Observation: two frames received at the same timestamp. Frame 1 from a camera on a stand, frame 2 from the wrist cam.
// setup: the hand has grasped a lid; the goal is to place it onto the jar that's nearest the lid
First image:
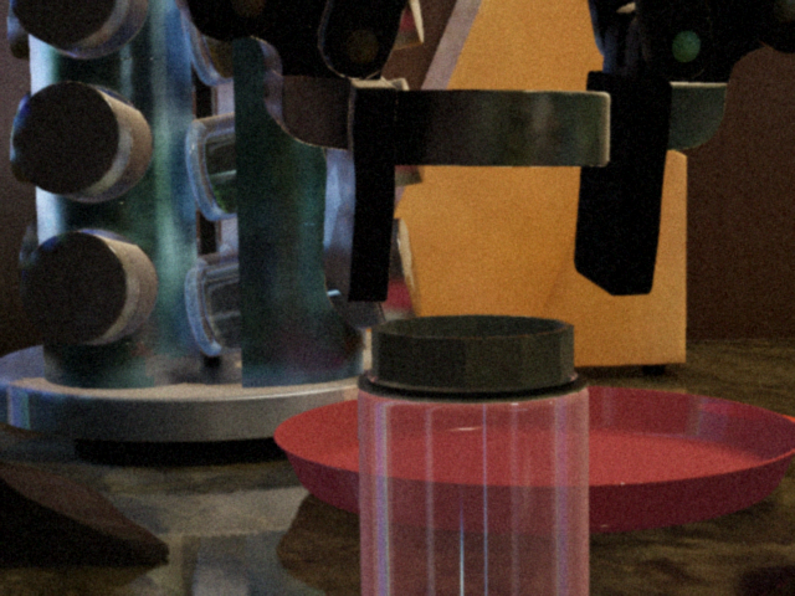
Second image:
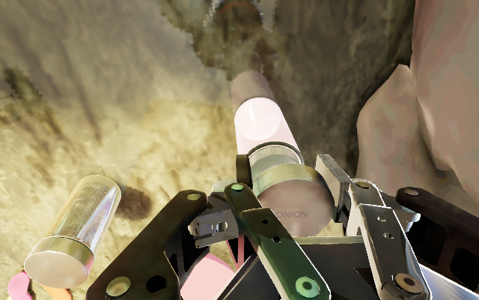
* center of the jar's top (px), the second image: (274,178)
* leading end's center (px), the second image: (286,197)
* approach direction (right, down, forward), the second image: [-0.07, -0.52, 0.85]
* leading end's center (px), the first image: (485,164)
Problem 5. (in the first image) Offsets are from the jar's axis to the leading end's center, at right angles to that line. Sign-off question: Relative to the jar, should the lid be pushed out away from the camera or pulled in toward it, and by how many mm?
Out away from the camera, 10.0 mm
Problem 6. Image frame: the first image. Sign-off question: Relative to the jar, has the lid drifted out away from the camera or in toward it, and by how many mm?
In toward the camera, 10.0 mm
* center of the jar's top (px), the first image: (471,325)
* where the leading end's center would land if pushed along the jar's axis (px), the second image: (276,165)
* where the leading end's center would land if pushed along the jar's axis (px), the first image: (487,332)
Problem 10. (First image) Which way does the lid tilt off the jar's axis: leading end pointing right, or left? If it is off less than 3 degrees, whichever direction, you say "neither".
neither
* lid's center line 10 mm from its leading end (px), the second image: (290,210)
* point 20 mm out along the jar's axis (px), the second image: (280,199)
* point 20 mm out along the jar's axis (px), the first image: (470,218)
